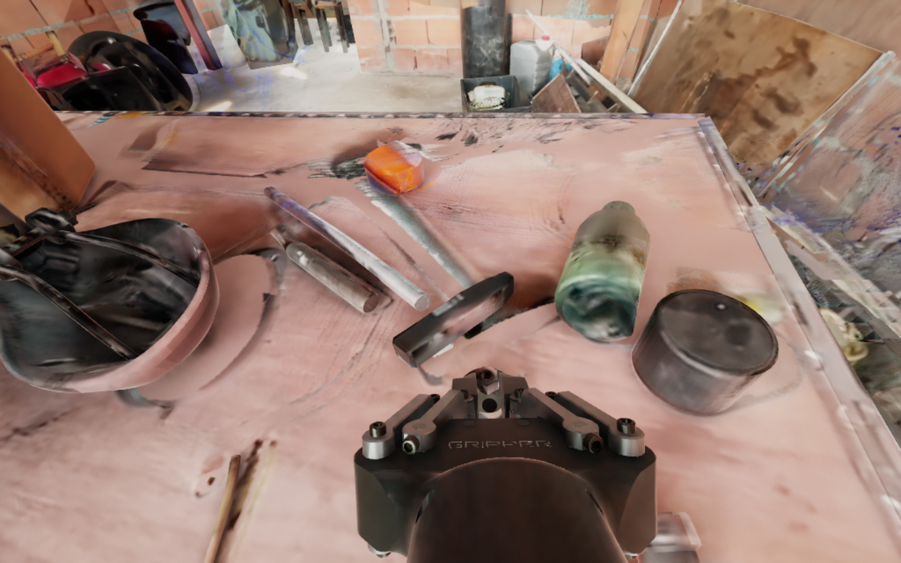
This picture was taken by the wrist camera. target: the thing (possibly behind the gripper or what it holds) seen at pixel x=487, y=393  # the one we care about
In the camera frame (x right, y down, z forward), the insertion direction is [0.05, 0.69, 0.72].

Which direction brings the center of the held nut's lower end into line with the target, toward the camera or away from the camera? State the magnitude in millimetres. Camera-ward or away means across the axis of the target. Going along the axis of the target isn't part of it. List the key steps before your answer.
Bottom at (486, 384), target at (487, 393)
Gap along the axis ≈ 3.6 mm
Pushed straight in, it lands at (486, 387)
Its miss has a component of 5.3 px away from the camera
Scale that way ≈ 1.48 px/mm
Offset = 5.3 / 1.48 = 3.6 mm
So: toward, 3.6 mm

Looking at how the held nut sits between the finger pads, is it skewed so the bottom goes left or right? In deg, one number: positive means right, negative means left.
0
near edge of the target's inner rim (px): (486, 412)
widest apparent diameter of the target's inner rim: 41 px
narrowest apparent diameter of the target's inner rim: 37 px
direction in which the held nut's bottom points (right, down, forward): [0.07, 0.79, 0.60]
